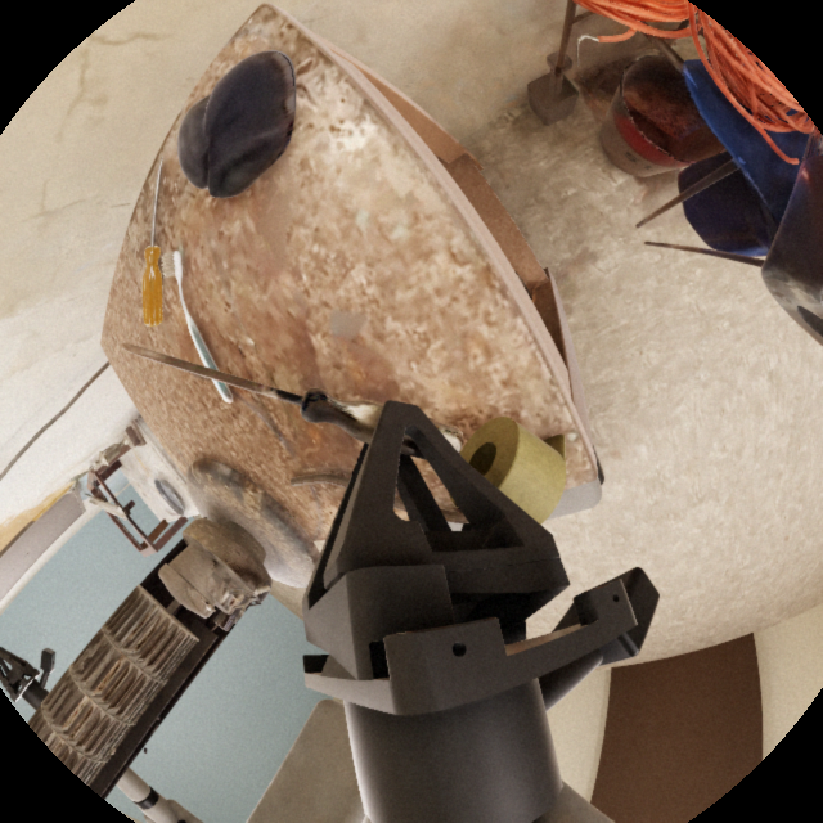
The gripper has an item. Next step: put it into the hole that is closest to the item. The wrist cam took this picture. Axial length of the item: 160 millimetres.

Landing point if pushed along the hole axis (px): (476, 458)
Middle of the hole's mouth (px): (480, 461)
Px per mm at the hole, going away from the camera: 1.1
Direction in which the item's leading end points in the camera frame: [0.93, 0.28, 0.25]

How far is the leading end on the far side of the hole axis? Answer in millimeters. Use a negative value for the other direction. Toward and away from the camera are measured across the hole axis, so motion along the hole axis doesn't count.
4

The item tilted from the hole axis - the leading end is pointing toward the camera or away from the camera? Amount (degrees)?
1° toward

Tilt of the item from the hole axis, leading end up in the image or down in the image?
Up

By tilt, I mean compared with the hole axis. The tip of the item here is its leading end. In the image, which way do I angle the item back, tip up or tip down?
Tip down
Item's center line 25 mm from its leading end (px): (405, 432)
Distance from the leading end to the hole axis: 4 mm
